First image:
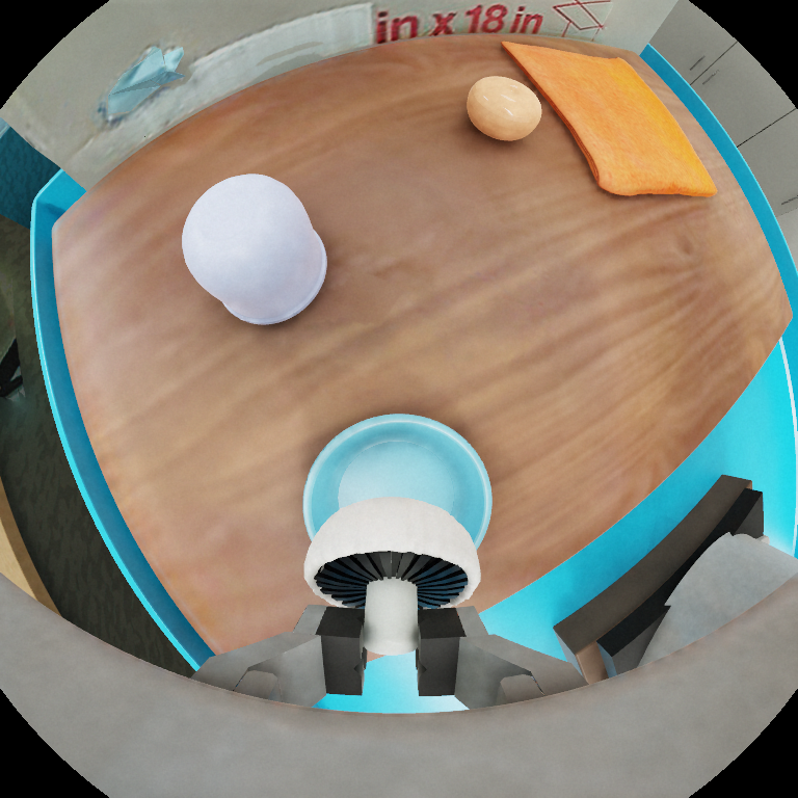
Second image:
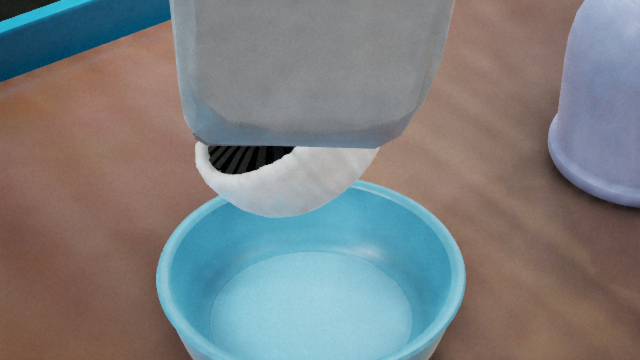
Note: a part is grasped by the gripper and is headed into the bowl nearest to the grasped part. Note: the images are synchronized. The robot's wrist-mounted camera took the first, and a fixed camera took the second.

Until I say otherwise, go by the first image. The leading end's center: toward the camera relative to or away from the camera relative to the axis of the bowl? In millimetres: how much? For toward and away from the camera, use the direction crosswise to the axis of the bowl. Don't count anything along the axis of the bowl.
toward, 4.1 mm
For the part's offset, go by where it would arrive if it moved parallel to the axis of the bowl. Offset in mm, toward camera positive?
4.1 mm
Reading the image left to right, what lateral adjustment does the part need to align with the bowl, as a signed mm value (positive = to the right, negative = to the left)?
+3.2 mm
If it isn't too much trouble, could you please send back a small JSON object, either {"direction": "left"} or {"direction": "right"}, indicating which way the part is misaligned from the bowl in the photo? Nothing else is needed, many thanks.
{"direction": "left"}
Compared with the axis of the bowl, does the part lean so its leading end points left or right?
right
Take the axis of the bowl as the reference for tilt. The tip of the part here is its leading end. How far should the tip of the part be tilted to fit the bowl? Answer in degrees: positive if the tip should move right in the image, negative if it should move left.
-9°
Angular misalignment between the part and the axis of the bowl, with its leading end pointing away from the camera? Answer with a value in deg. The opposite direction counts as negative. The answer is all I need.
-33
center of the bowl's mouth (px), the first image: [399, 511]
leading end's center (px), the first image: [393, 531]
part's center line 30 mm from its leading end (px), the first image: [390, 629]
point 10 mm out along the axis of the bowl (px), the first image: [401, 520]
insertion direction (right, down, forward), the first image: [-0.07, 0.00, 1.00]
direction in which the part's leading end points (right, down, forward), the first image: [0.01, -0.55, 0.83]
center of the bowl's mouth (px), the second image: [310, 268]
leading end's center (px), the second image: [323, 160]
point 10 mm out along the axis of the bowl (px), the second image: [310, 236]
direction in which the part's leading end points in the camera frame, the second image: [0.56, 0.65, 0.52]
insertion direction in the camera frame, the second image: [0.00, 0.79, 0.62]
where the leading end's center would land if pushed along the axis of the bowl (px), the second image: [323, 256]
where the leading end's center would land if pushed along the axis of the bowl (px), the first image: [388, 502]
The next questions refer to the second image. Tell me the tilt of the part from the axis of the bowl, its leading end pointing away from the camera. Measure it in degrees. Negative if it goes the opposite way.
1
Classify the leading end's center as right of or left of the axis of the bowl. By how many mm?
right, 3.0 mm
